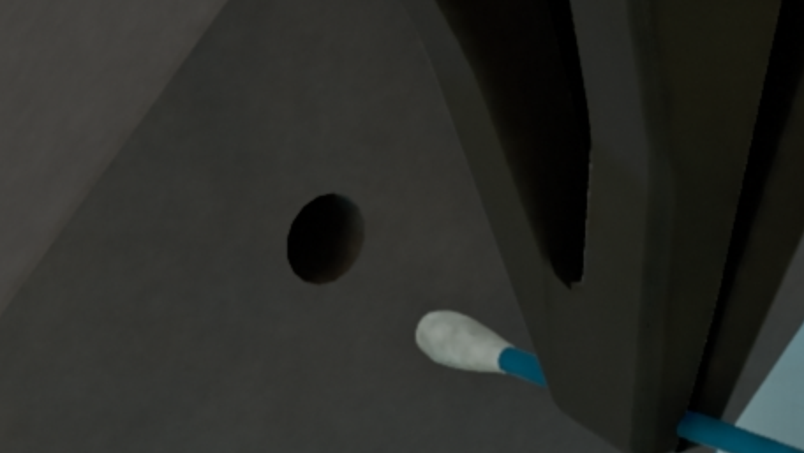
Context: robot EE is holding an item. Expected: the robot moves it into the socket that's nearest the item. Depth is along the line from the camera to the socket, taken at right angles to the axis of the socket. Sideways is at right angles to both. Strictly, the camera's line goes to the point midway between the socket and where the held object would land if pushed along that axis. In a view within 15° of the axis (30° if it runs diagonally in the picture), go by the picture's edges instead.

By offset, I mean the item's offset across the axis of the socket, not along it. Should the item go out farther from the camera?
Yes
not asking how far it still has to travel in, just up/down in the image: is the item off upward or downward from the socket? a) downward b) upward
a
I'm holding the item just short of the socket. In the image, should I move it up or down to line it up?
up
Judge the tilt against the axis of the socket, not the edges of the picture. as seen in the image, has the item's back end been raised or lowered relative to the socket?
it's been raised.
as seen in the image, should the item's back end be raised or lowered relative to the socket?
it should be lowered.
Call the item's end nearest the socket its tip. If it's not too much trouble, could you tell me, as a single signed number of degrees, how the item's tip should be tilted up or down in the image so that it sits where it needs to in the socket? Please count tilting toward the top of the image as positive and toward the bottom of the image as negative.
+3°
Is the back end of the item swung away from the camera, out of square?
No
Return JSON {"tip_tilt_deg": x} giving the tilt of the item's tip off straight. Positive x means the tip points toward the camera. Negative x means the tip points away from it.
{"tip_tilt_deg": -10}
